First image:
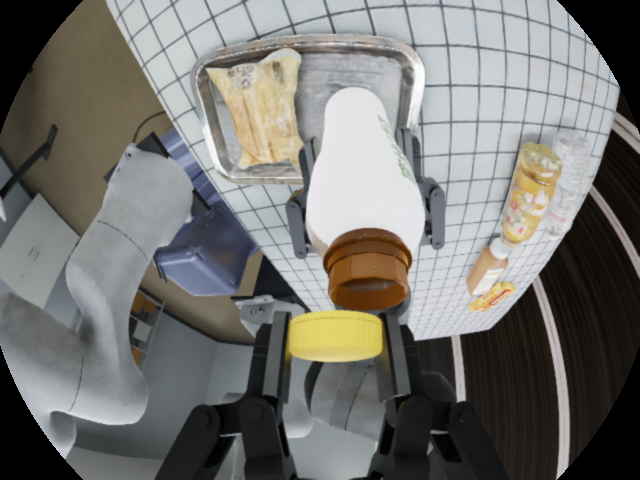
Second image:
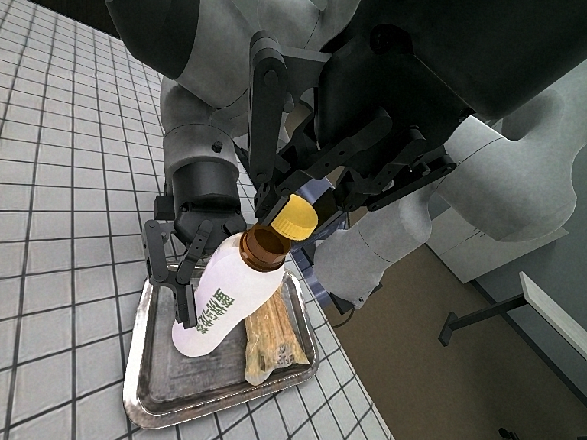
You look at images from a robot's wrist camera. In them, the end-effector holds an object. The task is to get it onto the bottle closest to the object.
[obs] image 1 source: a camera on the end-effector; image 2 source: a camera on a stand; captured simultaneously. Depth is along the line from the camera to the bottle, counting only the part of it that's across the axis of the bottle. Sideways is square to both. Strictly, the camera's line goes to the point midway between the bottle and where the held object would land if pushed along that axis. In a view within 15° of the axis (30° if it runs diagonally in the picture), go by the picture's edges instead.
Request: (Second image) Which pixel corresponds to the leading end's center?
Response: (289, 220)
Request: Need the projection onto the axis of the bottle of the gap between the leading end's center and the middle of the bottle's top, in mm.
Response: 9.8
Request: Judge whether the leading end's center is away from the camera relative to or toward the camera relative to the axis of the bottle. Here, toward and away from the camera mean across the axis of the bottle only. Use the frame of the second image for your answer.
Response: away
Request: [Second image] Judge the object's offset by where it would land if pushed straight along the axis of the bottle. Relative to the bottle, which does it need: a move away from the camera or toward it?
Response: toward
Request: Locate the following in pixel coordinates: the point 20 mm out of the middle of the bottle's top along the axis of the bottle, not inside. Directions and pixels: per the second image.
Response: (285, 220)
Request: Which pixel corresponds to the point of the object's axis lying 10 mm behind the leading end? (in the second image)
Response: (295, 212)
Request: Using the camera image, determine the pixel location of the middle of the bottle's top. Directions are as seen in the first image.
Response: (368, 296)
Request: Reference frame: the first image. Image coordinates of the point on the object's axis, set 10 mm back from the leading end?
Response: (335, 347)
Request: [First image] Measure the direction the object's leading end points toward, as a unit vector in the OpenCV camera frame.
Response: [0.03, -0.79, 0.61]
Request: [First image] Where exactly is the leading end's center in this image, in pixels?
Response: (335, 325)
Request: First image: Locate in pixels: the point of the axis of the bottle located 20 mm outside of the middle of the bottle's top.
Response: (369, 342)
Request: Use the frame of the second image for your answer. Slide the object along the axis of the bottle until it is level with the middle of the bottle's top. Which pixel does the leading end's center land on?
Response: (283, 228)
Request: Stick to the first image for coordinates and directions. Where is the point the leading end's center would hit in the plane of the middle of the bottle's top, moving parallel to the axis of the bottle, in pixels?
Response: (336, 305)
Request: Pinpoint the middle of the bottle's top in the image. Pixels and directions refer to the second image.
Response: (272, 237)
